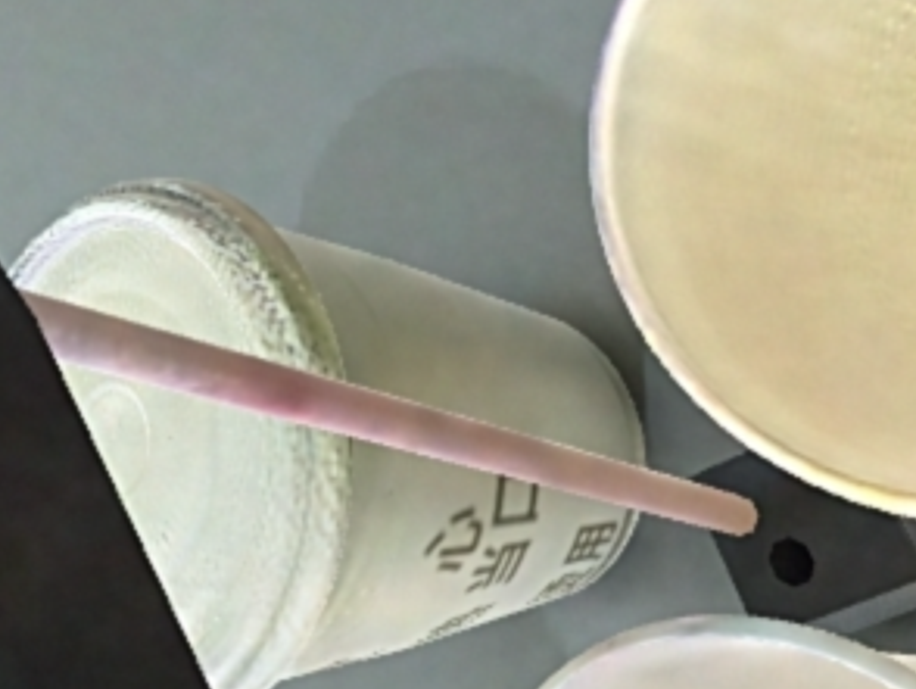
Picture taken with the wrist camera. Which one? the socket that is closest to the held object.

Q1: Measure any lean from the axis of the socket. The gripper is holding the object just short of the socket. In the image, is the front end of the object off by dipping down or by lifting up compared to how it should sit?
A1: down
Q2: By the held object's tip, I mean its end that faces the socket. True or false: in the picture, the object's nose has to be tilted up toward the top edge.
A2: True
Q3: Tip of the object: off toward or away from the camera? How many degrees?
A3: Away, 6°
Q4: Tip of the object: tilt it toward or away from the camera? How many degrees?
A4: Toward, 6°
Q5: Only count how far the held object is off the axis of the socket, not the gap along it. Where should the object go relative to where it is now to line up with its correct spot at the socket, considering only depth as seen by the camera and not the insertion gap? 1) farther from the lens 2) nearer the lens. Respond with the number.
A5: 2
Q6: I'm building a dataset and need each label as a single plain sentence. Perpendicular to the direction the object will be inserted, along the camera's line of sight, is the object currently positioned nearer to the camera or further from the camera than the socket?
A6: It is positioned further from the camera.
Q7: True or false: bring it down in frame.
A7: True
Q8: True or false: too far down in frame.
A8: False
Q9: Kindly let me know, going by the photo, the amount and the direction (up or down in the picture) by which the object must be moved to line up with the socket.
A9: Down, 6.7 mm
